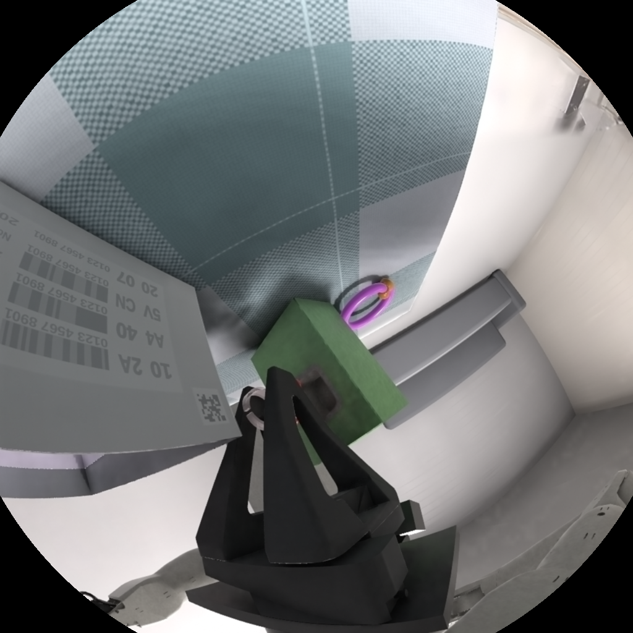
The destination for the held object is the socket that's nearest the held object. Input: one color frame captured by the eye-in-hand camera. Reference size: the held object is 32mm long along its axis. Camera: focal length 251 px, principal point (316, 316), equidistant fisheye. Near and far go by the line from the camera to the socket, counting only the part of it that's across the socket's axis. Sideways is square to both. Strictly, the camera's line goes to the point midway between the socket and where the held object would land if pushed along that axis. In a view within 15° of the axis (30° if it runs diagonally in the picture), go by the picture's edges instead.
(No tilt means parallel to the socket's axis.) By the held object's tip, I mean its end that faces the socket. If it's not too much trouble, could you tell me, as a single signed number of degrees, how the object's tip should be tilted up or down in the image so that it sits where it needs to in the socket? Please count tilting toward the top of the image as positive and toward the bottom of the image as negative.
+2°
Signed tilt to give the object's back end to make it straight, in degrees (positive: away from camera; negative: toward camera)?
+7°
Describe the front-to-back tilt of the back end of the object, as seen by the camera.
Leaning toward the camera
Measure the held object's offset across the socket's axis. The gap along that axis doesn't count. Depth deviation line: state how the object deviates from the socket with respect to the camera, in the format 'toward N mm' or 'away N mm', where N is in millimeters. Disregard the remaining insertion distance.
away 1.7 mm
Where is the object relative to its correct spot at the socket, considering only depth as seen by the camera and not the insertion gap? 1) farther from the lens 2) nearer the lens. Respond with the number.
1
